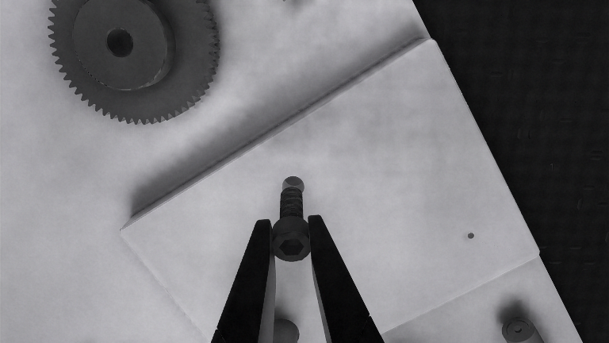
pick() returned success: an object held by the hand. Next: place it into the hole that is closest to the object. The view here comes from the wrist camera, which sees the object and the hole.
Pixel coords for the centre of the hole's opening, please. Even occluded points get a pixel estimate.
(293, 186)
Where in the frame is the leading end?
(291, 195)
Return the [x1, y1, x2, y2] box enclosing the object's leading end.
[280, 186, 302, 204]
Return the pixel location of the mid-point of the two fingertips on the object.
(286, 224)
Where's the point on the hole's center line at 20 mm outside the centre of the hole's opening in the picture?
(291, 205)
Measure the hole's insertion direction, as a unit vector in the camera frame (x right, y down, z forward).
[0.01, -0.30, 0.95]
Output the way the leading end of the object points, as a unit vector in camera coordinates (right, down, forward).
[-0.03, -0.53, 0.85]
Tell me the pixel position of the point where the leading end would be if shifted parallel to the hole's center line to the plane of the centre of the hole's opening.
(292, 181)
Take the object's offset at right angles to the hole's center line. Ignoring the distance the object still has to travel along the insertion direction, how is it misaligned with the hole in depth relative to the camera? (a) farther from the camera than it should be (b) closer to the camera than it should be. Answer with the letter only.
b
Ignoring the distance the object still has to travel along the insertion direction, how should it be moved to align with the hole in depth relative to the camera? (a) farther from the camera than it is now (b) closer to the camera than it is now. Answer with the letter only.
a
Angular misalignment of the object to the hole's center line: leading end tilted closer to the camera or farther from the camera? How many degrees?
closer, 14°
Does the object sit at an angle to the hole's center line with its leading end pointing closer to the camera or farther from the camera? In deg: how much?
closer, 14°
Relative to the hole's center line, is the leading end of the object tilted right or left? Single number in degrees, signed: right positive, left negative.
-3
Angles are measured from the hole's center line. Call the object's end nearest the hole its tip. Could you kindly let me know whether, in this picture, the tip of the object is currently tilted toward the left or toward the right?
The tip is tilted toward the left.
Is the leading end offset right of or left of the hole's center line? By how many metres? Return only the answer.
left, 0.0003 m
